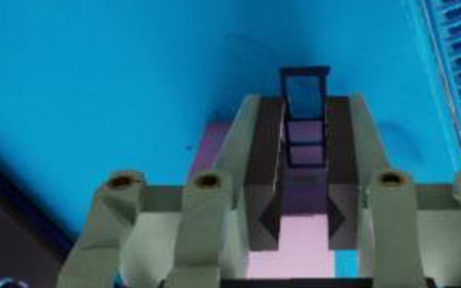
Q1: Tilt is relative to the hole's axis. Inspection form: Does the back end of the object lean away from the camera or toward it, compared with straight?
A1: The back end leans 4° toward the camera.
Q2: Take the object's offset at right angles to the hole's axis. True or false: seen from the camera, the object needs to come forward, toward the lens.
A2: False
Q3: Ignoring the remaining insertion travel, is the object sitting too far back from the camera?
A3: No.
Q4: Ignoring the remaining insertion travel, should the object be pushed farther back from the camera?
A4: Yes.
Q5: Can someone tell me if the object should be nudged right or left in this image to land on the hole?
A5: It should be nudged left.
